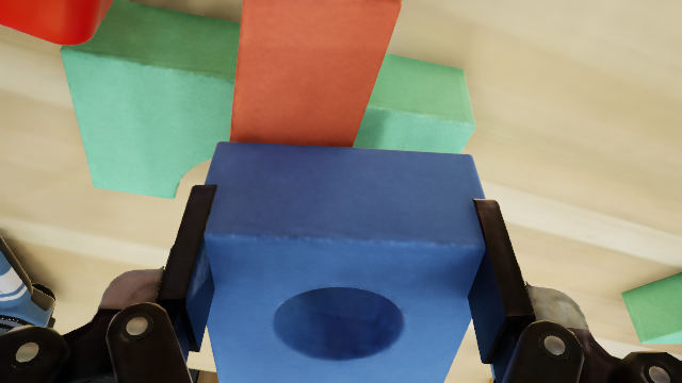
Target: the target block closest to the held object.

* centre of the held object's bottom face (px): (338, 232)
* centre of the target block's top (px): (278, 216)
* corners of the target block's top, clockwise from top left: (232, 55), (375, 81), (303, 307), (220, 297)
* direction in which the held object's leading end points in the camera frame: [0.00, -0.68, 0.74]
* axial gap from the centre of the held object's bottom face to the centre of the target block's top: 6.1 mm
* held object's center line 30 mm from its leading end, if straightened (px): (336, 312)
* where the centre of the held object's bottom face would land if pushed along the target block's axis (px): (339, 218)
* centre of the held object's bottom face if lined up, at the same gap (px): (276, 230)

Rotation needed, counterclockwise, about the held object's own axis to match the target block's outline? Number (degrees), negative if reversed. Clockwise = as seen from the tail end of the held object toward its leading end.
-8

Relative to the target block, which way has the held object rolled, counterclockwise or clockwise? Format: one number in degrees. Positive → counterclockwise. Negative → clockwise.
8

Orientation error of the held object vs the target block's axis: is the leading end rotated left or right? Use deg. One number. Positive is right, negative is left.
0

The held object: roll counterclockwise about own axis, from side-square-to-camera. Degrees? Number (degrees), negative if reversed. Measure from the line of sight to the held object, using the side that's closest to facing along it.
-3

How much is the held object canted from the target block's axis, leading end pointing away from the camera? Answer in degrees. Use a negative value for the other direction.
7

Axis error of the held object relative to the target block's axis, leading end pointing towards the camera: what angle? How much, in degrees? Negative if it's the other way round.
-7
